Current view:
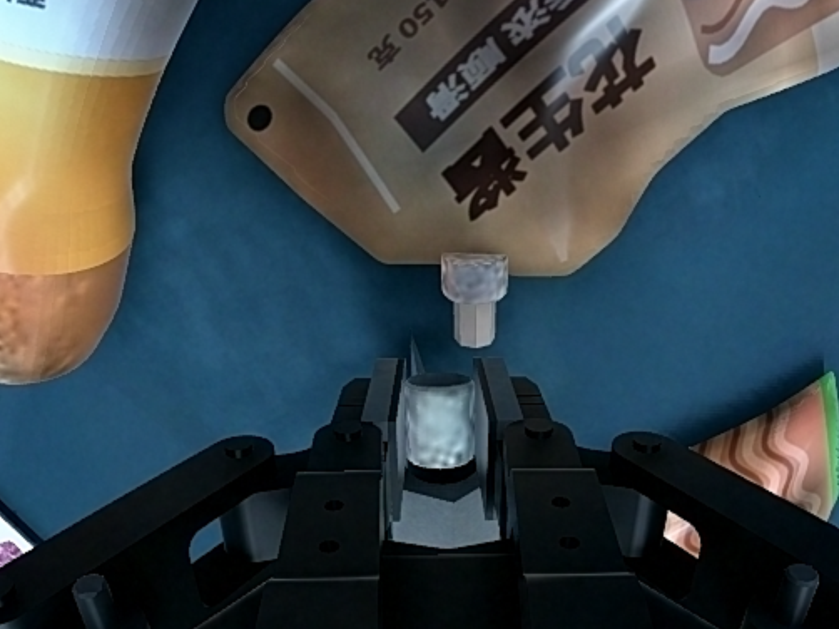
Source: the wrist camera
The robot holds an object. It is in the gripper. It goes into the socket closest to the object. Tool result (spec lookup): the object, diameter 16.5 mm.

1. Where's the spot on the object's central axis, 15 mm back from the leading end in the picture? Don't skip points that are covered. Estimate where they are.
[439, 397]
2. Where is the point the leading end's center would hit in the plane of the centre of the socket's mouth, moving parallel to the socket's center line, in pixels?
[440, 474]
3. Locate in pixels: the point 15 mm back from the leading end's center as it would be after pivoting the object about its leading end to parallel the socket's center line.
[438, 407]
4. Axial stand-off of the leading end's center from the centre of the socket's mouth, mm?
5.1 mm
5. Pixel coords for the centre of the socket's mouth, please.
[442, 458]
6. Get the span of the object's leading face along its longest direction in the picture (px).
69 px
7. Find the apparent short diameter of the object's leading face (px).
24 px
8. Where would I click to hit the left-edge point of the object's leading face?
[405, 458]
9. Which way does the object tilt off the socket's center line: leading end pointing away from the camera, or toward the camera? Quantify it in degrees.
toward, 21°
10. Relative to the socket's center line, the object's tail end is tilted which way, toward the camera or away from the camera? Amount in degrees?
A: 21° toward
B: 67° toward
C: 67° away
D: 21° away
D
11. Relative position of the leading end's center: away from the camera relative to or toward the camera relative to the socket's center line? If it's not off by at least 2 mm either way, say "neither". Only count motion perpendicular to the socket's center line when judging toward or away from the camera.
toward
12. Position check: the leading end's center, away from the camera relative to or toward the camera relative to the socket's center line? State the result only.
toward
